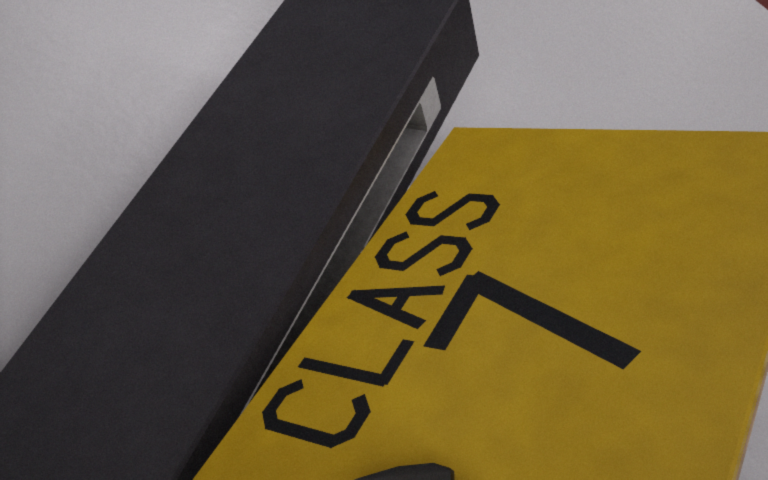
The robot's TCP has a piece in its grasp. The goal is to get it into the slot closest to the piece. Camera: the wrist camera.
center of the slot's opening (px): (315, 310)
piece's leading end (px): (334, 299)
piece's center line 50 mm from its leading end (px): (765, 369)
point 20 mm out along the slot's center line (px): (455, 346)
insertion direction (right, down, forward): [-0.89, -0.19, 0.43]
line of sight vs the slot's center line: 61.3°
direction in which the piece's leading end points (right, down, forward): [-0.82, -0.09, 0.56]
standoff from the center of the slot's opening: 4.3 mm
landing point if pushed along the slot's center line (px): (305, 292)
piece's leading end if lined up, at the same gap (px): (344, 317)
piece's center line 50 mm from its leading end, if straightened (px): (765, 408)
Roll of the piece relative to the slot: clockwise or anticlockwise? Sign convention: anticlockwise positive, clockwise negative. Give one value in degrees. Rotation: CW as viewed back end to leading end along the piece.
-8.6
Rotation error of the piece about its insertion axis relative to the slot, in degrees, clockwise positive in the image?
+8.6
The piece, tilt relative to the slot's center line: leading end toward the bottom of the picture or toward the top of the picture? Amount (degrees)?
down, 3.8°
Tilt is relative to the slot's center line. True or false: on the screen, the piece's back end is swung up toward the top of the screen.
True
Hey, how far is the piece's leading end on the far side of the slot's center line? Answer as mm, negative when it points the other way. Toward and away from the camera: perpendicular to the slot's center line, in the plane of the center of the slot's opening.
-3.9
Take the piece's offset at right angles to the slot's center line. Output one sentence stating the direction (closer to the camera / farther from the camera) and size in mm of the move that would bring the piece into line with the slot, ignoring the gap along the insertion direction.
Move it 3.9 mm farther from the camera.
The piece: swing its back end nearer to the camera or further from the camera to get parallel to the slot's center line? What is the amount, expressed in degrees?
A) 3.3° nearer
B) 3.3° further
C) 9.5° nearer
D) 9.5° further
D
